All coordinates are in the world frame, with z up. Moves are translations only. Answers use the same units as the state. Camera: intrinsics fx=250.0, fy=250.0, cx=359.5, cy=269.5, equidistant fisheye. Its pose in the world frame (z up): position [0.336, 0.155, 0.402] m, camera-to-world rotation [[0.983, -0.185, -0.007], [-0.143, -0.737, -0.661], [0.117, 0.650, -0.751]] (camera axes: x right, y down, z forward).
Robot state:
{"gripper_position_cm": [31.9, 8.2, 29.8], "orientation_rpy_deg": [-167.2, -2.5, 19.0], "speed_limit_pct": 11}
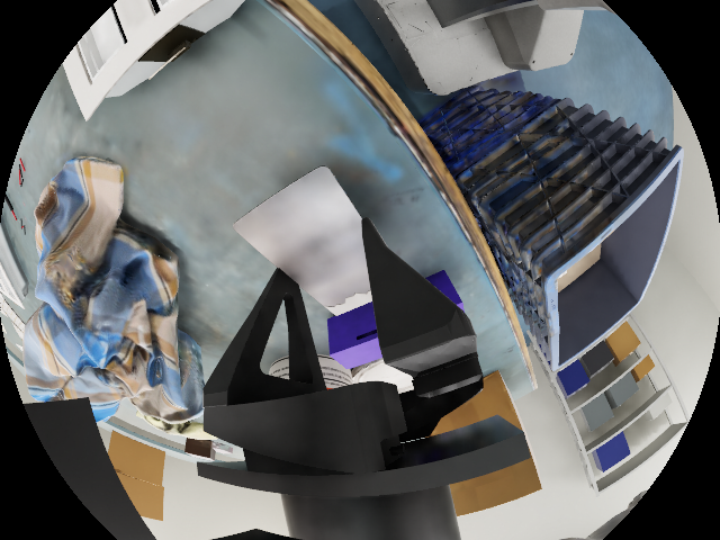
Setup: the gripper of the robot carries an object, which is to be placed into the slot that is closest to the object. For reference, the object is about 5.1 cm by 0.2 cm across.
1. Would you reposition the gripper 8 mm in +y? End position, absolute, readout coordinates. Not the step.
[31.9, 9.0, 29.8]
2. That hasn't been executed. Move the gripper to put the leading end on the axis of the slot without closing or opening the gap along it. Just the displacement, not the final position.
[0.1, 0.0, 0.0]
